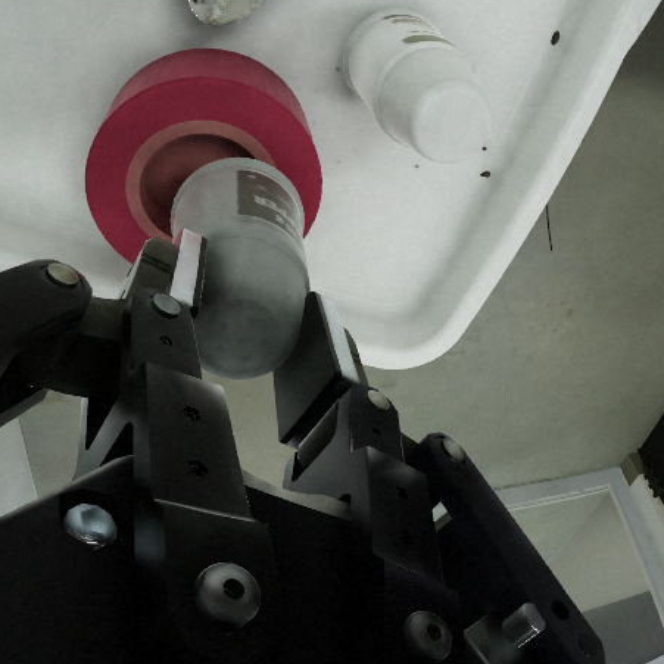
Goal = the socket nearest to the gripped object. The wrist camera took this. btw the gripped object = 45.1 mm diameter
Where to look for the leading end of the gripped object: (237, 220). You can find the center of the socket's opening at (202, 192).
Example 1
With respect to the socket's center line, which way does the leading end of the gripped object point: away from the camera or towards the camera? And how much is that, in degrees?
10 degrees away

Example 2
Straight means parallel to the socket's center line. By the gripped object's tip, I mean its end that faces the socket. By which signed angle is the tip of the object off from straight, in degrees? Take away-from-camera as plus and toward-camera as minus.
+10°

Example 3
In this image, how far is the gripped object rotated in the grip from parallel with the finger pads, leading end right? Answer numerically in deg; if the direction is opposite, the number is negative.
0

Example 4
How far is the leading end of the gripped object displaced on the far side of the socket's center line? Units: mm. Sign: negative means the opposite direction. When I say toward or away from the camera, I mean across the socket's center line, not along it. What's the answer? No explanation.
1.4

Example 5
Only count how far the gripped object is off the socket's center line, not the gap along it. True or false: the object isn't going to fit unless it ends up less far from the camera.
True
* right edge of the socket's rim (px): (266, 194)
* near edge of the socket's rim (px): (203, 133)
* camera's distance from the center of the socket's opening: 21.3 cm
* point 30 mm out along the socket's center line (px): (199, 237)
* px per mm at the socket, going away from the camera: 2.4
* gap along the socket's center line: 16.5 mm
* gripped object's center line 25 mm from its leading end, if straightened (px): (238, 263)
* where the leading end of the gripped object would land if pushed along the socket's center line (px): (236, 196)
